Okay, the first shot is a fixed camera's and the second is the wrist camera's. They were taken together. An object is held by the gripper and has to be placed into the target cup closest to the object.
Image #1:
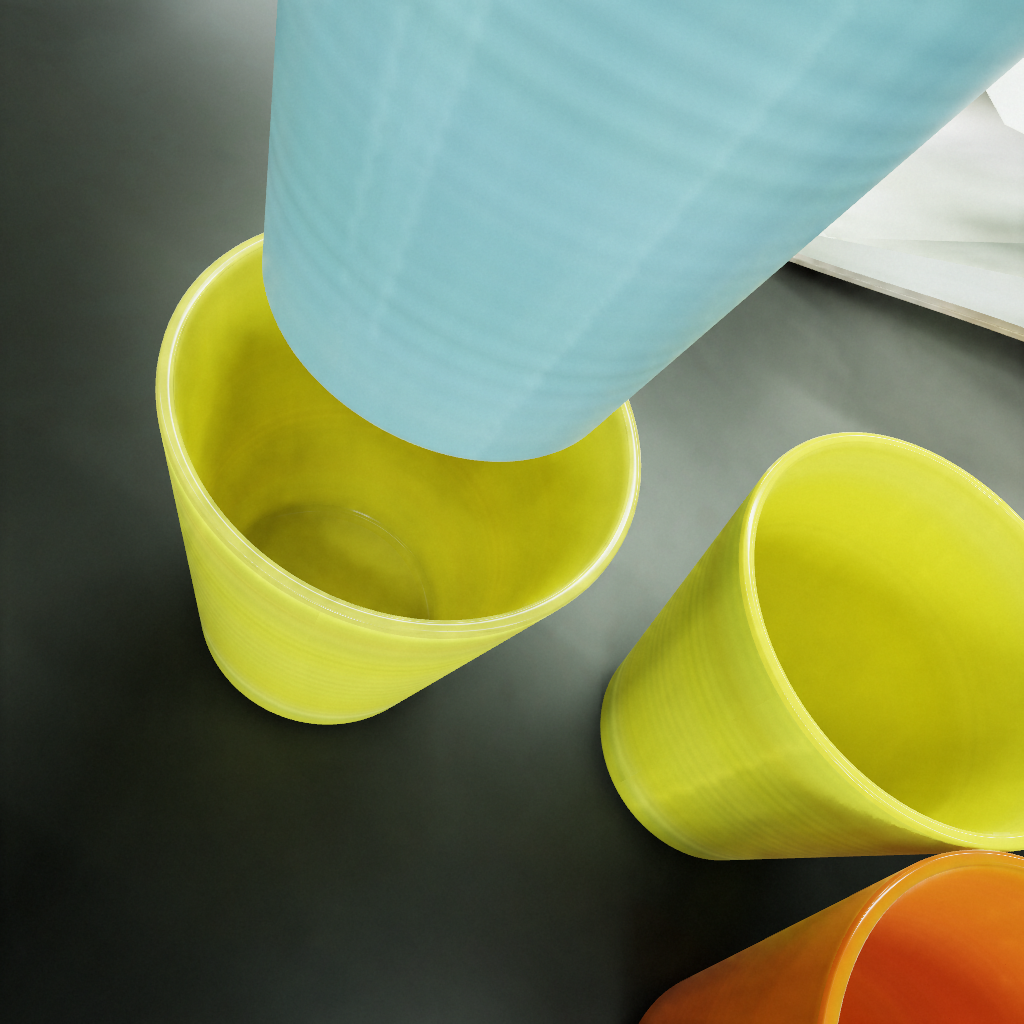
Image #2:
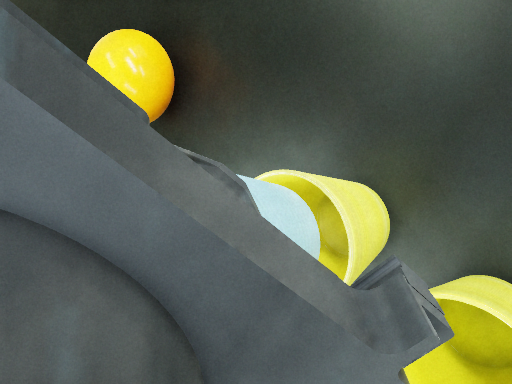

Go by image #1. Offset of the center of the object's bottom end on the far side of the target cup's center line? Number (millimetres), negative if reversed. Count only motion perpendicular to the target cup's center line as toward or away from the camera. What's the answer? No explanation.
6
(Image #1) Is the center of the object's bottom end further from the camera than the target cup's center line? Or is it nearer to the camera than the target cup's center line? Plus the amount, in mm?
6 mm further
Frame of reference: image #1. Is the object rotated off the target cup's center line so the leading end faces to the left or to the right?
Left
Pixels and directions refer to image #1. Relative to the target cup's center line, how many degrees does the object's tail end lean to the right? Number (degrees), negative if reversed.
2
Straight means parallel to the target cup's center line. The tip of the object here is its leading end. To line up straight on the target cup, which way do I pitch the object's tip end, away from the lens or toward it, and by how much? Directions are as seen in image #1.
Away from the lens, 4°
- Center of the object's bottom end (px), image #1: (449, 311)
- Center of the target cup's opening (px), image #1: (420, 402)
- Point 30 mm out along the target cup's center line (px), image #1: (481, 271)
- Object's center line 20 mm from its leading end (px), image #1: (502, 208)
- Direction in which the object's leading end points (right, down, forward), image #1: [-0.40, 0.52, 0.76]
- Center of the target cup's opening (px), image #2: (284, 244)
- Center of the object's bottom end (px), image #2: (270, 239)
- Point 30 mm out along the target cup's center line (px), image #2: (249, 255)
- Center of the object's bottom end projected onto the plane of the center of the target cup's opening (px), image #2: (286, 234)
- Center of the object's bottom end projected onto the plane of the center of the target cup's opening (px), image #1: (421, 373)
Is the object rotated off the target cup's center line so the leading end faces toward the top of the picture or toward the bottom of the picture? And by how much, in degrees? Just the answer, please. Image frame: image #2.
1° down
